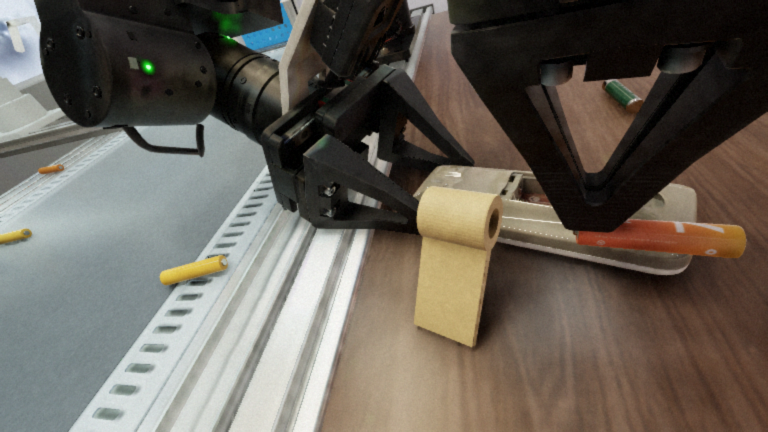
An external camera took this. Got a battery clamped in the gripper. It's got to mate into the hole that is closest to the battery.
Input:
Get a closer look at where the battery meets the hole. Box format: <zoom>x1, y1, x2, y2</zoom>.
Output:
<zoom>410, 90, 730, 410</zoom>
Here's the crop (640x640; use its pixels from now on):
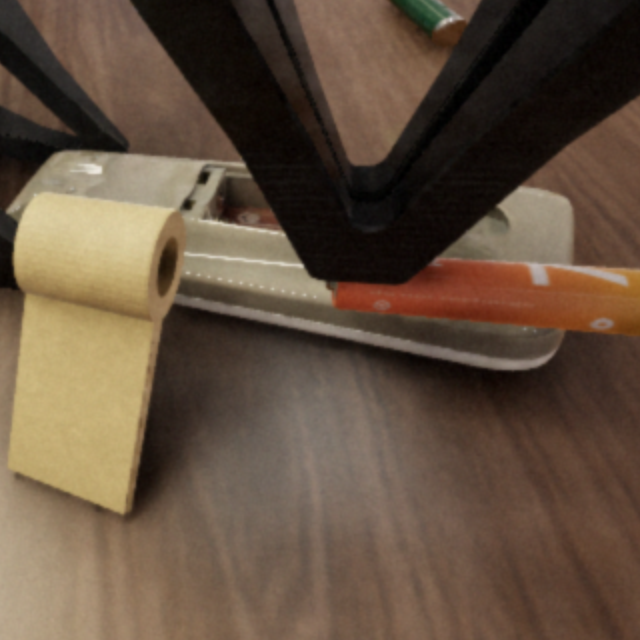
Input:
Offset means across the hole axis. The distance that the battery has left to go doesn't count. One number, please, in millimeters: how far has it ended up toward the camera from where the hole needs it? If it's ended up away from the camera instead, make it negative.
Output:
-2 mm
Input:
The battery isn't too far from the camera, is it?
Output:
Yes, it is.
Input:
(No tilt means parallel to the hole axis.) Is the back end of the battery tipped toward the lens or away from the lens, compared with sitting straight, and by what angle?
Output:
Away from the lens, 10°
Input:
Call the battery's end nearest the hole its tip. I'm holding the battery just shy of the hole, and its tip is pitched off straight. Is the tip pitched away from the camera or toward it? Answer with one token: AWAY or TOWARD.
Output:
TOWARD
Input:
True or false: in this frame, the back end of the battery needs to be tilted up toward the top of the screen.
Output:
False
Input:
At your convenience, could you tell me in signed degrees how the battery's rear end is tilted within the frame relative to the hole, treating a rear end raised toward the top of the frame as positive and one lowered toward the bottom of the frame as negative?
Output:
+6°
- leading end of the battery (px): (326, 279)
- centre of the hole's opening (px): (167, 266)
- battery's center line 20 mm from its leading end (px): (462, 289)
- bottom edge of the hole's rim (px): (161, 297)
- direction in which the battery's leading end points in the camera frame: [-0.91, -0.07, 0.40]
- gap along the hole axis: 27 mm
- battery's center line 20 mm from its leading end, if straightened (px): (465, 303)
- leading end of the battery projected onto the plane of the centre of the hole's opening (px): (173, 253)
